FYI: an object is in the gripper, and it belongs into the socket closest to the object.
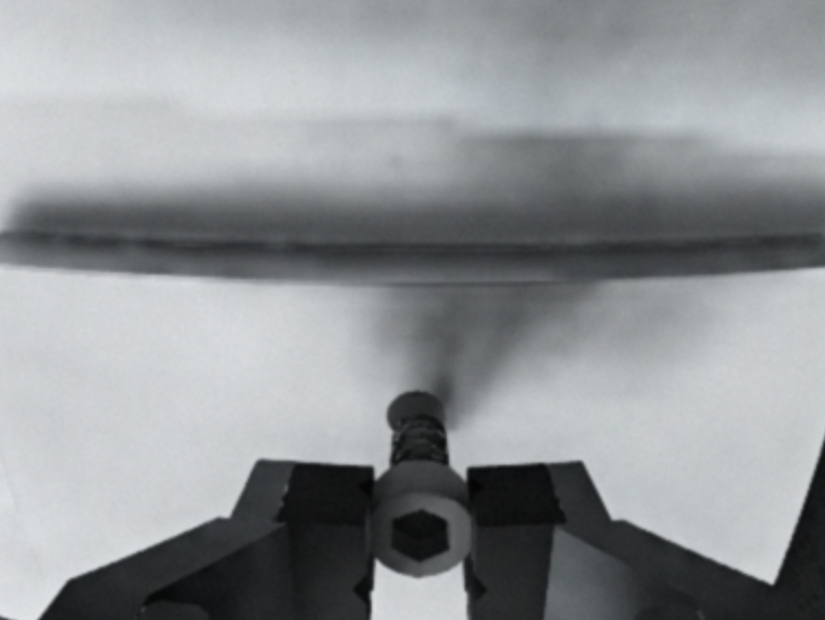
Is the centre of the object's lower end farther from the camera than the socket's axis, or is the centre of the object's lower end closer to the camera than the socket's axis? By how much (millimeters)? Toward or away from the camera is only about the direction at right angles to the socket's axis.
2 mm farther
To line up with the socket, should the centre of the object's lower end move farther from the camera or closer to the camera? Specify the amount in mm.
2 mm closer
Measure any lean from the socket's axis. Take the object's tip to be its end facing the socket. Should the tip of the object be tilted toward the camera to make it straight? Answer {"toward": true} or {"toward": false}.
{"toward": true}
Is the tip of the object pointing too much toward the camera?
No
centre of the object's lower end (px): (419, 436)
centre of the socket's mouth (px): (416, 416)
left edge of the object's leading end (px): (391, 437)
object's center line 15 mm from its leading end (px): (419, 483)
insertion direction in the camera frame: [-0.01, -0.18, 0.98]
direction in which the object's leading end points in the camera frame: [0.01, -0.02, 1.00]
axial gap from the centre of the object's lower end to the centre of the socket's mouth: 2 mm
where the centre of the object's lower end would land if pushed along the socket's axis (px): (419, 428)
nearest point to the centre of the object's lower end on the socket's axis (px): (417, 424)
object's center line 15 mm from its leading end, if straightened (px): (421, 497)
